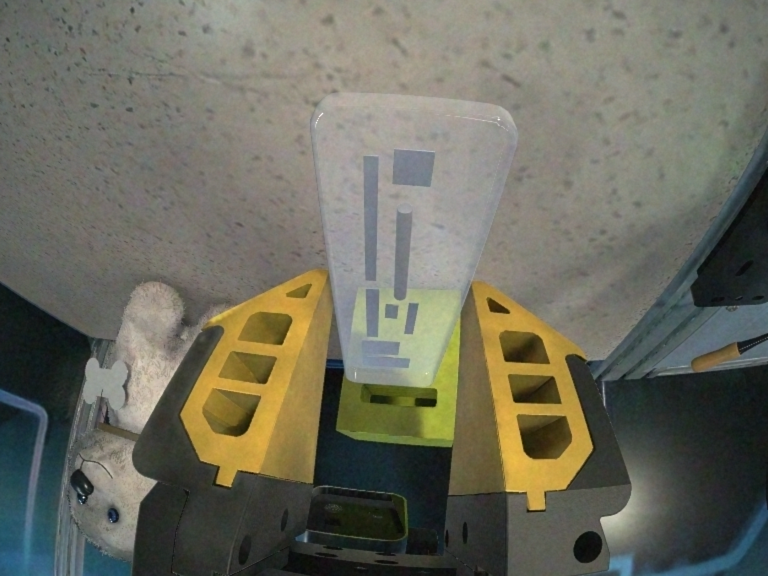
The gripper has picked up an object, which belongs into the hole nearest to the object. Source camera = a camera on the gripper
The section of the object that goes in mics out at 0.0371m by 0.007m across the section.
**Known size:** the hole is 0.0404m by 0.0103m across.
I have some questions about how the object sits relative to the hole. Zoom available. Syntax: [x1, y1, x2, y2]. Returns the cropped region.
[150, 60, 530, 440]
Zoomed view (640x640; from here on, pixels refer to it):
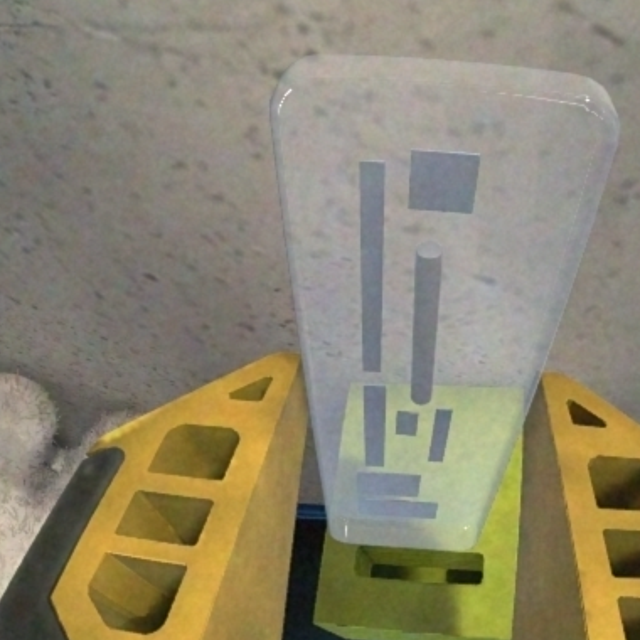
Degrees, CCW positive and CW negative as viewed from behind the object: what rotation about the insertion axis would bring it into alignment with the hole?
-2.8°
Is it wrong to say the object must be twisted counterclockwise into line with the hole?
Yes
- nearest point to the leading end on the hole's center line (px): [404, 535]
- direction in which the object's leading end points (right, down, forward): [-0.02, 0.57, 0.82]
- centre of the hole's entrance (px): [418, 565]
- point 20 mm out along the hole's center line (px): [411, 550]
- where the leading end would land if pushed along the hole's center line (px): [417, 566]
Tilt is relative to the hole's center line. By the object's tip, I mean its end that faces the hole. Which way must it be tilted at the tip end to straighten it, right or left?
right
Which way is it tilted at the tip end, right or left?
left
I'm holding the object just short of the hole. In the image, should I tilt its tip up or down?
Up
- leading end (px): [403, 536]
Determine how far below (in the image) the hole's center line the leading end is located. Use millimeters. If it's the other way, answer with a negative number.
0
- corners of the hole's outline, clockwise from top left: [357, 544], [484, 553], [482, 585], [352, 576]
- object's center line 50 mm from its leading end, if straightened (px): [370, 468]
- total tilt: 11.1°
